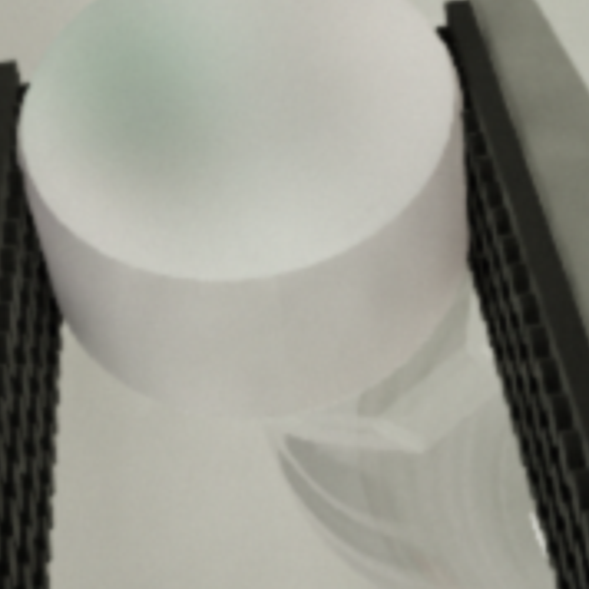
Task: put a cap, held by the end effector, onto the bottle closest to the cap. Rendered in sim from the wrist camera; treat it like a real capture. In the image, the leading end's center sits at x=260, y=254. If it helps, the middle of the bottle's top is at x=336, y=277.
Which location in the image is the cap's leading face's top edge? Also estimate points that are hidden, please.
x=268, y=99

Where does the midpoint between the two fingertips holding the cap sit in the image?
x=246, y=144

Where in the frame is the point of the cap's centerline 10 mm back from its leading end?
x=247, y=176

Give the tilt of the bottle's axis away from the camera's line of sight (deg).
18

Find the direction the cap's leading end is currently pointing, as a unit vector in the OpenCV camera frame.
[0.10, 0.64, 0.76]

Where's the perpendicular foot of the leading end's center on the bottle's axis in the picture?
x=298, y=250

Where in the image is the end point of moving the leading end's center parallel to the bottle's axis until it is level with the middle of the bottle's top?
x=299, y=280

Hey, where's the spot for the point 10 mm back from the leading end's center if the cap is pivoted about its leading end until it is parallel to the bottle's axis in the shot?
x=223, y=230

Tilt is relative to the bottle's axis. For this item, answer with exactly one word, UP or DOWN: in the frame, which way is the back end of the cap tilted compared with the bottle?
UP

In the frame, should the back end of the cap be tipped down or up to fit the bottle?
down

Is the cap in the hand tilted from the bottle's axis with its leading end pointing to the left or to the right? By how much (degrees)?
9° left

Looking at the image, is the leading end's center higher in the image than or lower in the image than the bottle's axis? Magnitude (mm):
0.2 mm lower

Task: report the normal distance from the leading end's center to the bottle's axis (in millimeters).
3.2
